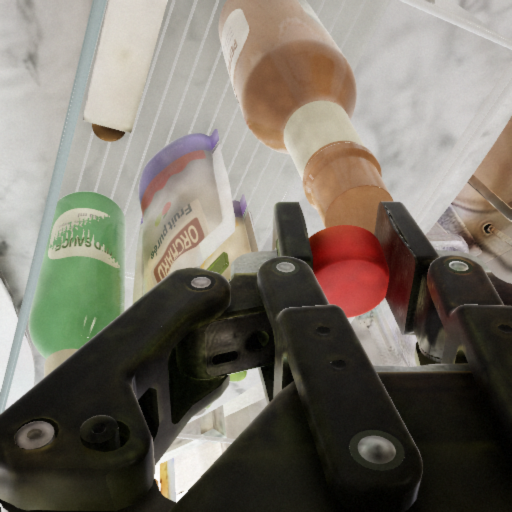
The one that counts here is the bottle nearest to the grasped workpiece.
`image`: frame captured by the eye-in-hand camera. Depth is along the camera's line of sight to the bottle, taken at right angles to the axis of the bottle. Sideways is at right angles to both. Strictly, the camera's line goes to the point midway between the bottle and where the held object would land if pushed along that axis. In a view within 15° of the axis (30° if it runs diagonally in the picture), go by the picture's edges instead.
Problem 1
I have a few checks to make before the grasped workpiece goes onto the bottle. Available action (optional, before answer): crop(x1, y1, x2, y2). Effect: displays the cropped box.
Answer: crop(240, 90, 490, 340)
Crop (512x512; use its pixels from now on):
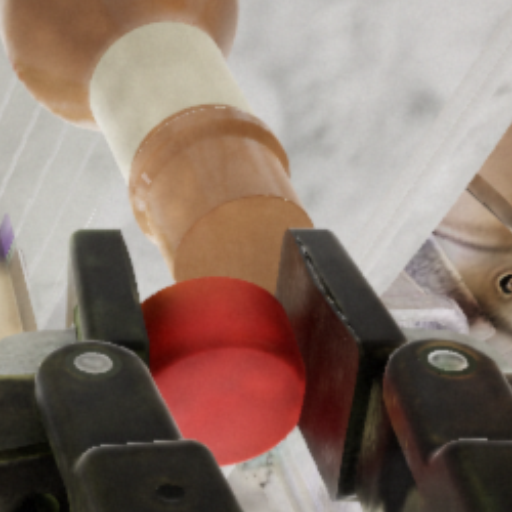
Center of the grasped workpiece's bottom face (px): (202, 344)
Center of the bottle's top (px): (244, 257)
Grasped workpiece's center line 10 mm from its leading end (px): (212, 396)
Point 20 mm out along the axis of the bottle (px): (284, 342)
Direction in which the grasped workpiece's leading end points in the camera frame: [-0.03, -0.69, 0.72]
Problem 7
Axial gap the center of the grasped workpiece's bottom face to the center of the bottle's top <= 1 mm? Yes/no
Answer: No
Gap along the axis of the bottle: 18.9 mm
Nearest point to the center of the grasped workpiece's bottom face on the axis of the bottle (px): (282, 336)
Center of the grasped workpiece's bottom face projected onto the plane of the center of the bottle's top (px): (170, 264)
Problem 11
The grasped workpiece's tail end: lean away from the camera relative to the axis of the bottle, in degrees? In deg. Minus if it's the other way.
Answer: 0
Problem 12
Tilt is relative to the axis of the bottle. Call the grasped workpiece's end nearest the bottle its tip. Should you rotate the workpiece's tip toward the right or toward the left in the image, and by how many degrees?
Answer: Toward the left, 8°
